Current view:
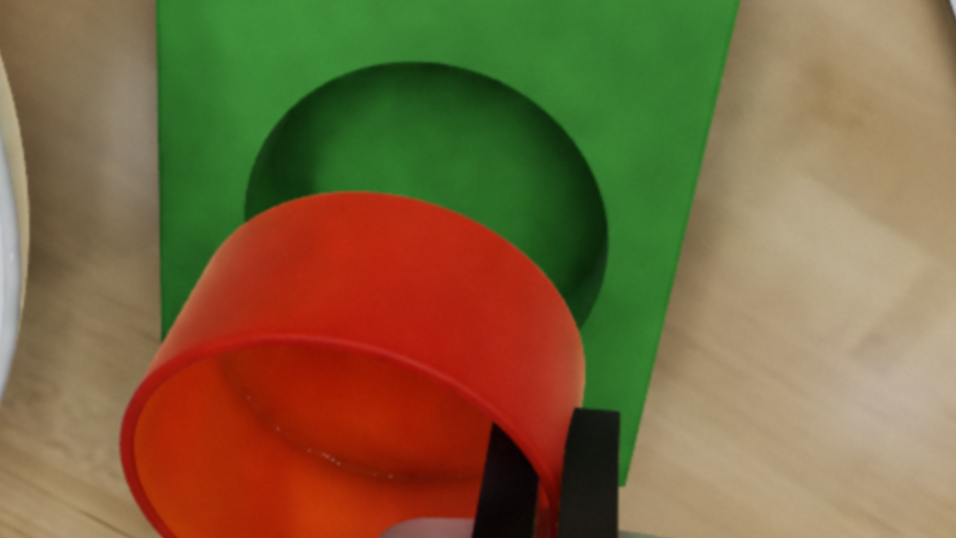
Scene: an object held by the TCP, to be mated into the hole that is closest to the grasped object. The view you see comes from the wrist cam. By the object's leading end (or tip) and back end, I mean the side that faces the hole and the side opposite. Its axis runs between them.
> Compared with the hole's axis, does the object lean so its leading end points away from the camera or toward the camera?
toward

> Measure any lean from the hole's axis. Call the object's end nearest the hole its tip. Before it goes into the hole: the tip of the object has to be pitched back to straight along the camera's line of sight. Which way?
Away from the lens

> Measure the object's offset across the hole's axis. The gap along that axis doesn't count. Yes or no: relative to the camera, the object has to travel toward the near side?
Yes

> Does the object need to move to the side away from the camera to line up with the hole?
No

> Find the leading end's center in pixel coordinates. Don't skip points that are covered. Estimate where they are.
(392, 343)

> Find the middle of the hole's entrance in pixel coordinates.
(424, 242)

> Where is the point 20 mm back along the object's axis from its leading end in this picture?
(362, 435)

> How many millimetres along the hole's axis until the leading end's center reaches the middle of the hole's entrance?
31.4 mm

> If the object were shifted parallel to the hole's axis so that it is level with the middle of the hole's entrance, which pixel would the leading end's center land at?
(424, 257)
